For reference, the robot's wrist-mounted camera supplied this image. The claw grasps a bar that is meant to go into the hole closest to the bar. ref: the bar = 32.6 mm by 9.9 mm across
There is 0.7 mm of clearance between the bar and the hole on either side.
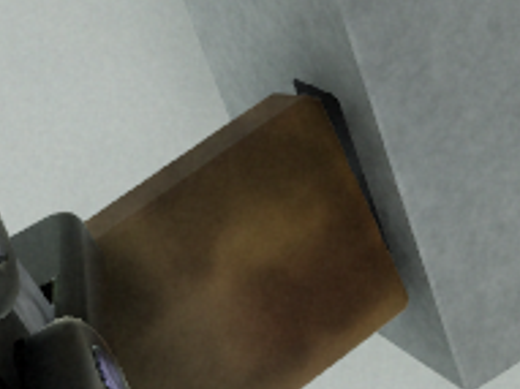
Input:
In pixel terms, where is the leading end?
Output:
(347, 197)
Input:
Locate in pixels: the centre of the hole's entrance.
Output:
(351, 195)
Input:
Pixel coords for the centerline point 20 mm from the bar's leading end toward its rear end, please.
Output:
(229, 282)
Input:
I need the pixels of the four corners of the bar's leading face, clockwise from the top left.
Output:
(276, 86), (320, 89), (417, 305), (371, 292)
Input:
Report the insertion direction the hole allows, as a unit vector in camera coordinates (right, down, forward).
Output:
[0.84, -0.52, 0.14]
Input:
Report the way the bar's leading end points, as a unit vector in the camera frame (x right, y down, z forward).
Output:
[0.79, -0.56, 0.24]
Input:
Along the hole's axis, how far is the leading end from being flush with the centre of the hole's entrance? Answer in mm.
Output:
2 mm
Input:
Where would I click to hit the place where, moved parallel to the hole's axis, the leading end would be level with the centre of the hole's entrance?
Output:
(361, 188)
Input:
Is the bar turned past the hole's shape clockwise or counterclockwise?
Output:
counterclockwise
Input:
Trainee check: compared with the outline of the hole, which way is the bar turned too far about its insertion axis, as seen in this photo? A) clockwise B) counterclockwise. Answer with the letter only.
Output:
B
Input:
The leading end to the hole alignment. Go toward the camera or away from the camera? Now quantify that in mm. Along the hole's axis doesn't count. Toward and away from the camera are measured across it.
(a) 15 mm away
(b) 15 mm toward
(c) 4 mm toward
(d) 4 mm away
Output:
d
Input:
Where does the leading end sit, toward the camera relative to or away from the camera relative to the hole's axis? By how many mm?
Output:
Toward, 4 mm
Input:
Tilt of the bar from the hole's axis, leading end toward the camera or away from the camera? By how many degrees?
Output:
Away, 5.7°
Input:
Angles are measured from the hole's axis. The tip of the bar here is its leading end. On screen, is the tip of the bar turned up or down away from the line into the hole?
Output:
up
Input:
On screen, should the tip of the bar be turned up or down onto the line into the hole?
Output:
down
